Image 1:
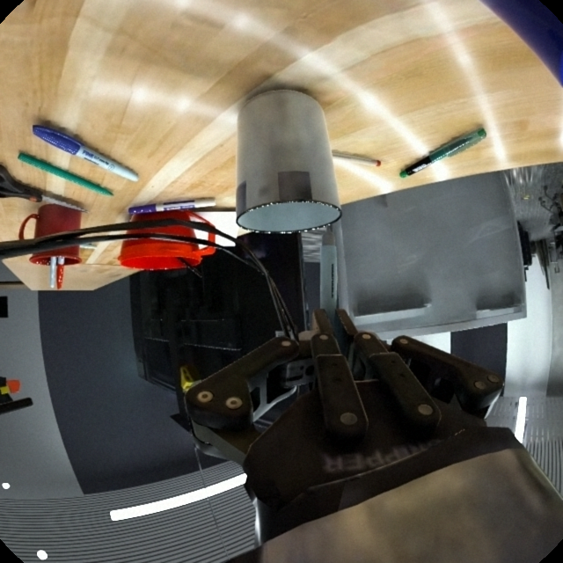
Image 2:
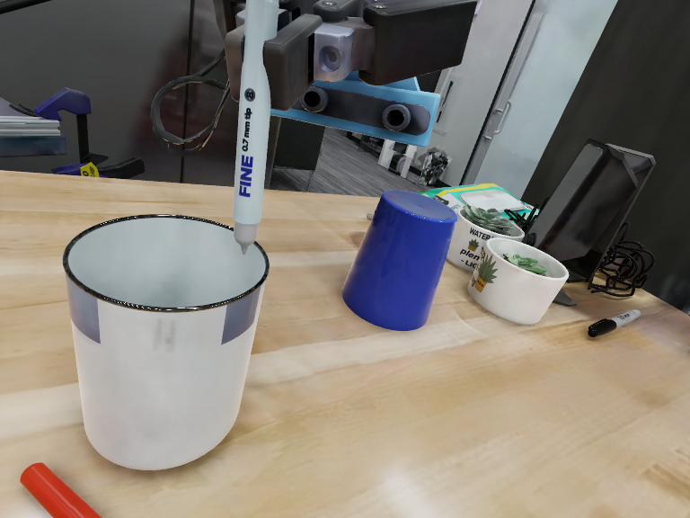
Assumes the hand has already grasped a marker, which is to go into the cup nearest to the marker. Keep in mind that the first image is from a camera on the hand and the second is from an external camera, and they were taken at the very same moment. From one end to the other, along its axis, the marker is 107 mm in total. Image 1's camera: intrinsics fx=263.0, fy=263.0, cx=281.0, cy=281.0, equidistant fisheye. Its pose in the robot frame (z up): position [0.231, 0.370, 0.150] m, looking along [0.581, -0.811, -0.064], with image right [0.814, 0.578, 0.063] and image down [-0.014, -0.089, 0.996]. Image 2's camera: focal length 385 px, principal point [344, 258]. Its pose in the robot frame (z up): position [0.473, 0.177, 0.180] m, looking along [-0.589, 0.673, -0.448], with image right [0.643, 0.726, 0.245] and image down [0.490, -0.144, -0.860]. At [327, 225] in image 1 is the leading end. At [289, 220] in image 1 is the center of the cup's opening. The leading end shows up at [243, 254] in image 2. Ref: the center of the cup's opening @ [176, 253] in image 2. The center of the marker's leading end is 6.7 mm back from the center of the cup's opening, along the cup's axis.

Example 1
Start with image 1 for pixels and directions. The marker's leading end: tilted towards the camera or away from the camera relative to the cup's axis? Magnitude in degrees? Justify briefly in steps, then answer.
If it were straight, the marker would be seen about 75° from end-on
It's seen about 72° from end-on
Its tail end leans 75 - 72 = 3° towards the camera, so its leading end points away from the camera
Answer: away, 3 degrees
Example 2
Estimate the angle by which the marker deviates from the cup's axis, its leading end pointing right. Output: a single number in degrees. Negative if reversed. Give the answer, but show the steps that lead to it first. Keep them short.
Leading end at [327, 225]
50 mm back along its center line: [328, 300]
If it were straight, that would be at [334, 300]
The difference has a component of 6.2 px left
At about 1.53 px/mm, that's 6.2 / 1.53 = 4.1 mm
Its tail end leans asin(4.1 / 50) = 5° that way, so its leading end points right
Answer: 5
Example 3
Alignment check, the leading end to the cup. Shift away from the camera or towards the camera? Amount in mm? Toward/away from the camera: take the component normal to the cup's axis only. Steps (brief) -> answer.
Image 1: leading end at [327, 225], cup at [289, 220]
Image 2: leading end at [243, 254], cup at [176, 253]
Let g be the gap along the axis, d the offset away from image 1's camera, and s the offset to the right in image 1
s ≈ 26.1 mm
In image 1 it looks 5.4 mm out along the axis: 0.96 g + 0.29 d - 0.02 s = 5.4
In image 2 it looks 1.1 mm out along the axis: 0.87 g - 0.45 d - 0.21 s = 1.1
Solving: g = 6.7 mm, d = -1.7 mm
Answer: away, 1.7 mm
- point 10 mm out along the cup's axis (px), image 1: [290, 234]
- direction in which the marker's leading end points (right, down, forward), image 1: [0.02, -0.99, 0.11]
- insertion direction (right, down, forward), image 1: [-0.06, -1.00, 0.06]
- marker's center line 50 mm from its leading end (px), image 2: [253, 122]
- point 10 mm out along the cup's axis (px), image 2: [177, 231]
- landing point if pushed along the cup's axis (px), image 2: [241, 269]
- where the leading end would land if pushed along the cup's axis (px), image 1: [326, 216]
